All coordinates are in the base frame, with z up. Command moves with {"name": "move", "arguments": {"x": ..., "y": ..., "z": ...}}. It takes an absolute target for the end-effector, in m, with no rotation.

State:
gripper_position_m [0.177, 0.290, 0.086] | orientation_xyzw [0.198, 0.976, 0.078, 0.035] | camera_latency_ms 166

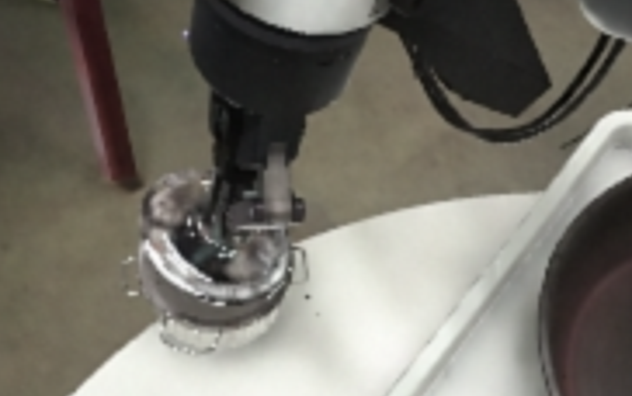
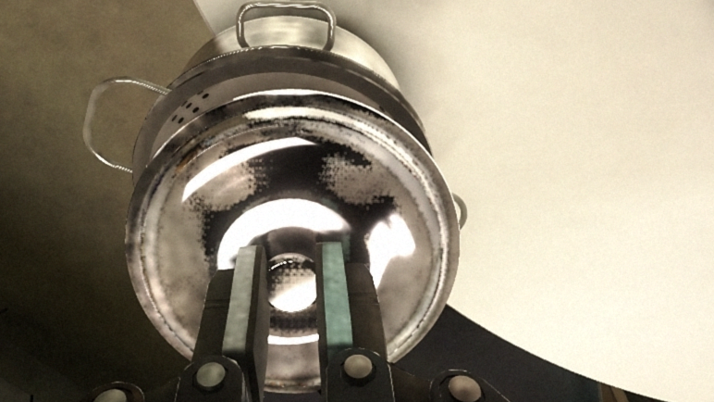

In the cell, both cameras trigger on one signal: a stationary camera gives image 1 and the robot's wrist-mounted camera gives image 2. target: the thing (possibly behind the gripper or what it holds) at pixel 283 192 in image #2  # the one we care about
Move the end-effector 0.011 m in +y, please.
{"name": "move", "arguments": {"x": 0.177, "y": 0.301, "z": 0.086}}
